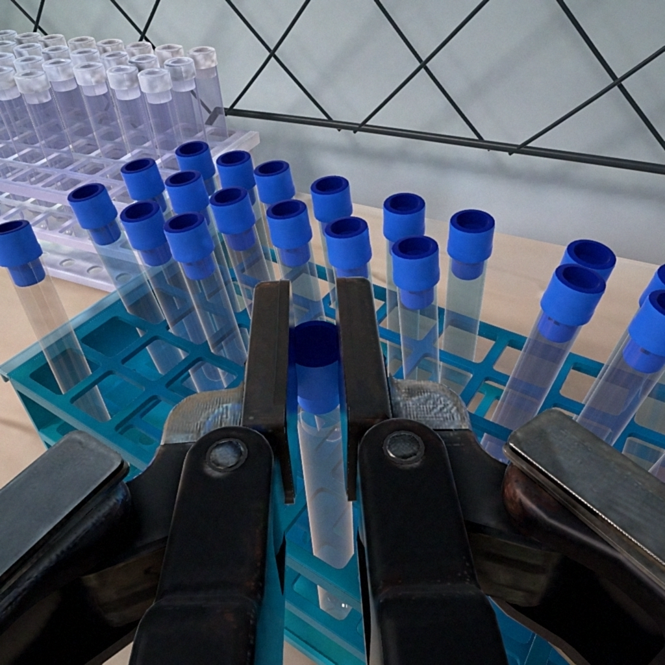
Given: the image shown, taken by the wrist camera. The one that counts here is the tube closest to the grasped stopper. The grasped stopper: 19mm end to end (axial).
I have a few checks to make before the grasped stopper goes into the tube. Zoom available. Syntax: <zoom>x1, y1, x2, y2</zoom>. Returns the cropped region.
<zoom>230, 300, 410, 480</zoom>
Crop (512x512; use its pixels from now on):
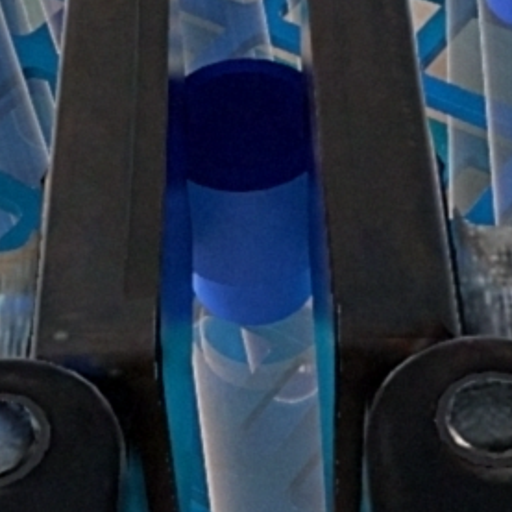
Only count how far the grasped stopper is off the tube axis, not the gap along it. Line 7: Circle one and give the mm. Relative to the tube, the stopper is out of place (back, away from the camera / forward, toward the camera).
Back, away from the camera, 2.7 mm
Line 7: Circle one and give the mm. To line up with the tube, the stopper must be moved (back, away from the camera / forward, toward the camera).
Forward, toward the camera, 2.7 mm
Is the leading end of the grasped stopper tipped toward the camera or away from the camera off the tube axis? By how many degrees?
6.0° away
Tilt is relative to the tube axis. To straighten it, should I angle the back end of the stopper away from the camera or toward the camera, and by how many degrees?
Away from the camera, 6.0 degrees
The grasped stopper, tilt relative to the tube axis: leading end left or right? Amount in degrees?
0.3° left
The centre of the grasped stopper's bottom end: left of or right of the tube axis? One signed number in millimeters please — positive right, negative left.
-0.3
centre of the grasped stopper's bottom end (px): (255, 281)
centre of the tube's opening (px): (262, 316)
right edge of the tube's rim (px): (326, 310)
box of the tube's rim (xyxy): [200, 270, 325, 365]
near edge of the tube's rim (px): (267, 365)
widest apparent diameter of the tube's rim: 126 px
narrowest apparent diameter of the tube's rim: 94 px
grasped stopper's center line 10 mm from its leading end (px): (249, 200)
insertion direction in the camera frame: [0.04, 0.76, 0.65]
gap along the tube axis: 1.2 mm
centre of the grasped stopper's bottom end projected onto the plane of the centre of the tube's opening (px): (256, 291)
